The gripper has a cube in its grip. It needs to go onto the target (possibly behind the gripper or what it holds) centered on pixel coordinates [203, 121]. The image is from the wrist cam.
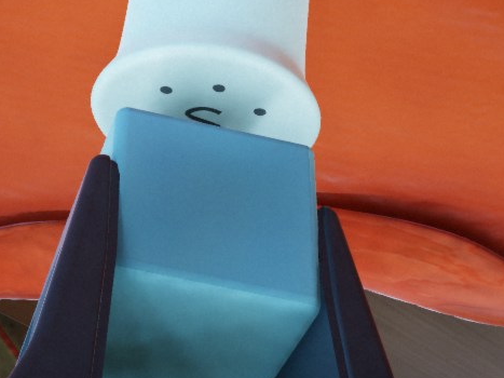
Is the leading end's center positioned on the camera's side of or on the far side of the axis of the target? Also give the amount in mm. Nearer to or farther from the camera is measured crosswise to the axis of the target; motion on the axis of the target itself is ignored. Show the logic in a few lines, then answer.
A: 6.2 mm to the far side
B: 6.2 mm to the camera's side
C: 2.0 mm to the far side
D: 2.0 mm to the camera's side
Leading end at [190, 181], target at [203, 121]
Gap along the axis ≈ 10.2 mm
Pushed straight on, it lands at [200, 112]
Its miss has a component of 9.0 px towards the camera
Scale that way ≈ 4.45 px/mm
Offset = 9.0 / 4.45 = 2.0 mm
Answer: D
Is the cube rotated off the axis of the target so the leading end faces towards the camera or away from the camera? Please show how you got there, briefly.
If it were straight, the cube would be seen about 59° from end-on
It's seen about 51° from end-on
Its tail end leans 59 - 51 = 8° towards the camera, so its leading end points away from the camera
Answer: Away
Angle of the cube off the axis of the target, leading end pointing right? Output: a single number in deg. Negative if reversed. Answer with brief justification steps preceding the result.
Leading end at [190, 181]
20 mm back along its center line: [186, 324]
If it were straight, that would be at [170, 334]
The difference has a component of 14.4 px right
At about 9.01 px/mm, that's 14.4 / 9.01 = 1.6 mm
Its tail end leans asin(1.6 / 20) = 5° that way, so its leading end points left
Answer: -5
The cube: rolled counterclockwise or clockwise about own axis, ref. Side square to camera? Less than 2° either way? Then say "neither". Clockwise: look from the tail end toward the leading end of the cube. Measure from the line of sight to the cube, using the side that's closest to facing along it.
Clockwise
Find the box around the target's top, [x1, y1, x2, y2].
[91, 51, 320, 183]
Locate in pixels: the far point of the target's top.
[195, 182]
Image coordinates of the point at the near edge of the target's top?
[213, 52]
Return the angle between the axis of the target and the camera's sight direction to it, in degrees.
56°
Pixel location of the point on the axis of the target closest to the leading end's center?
[194, 191]
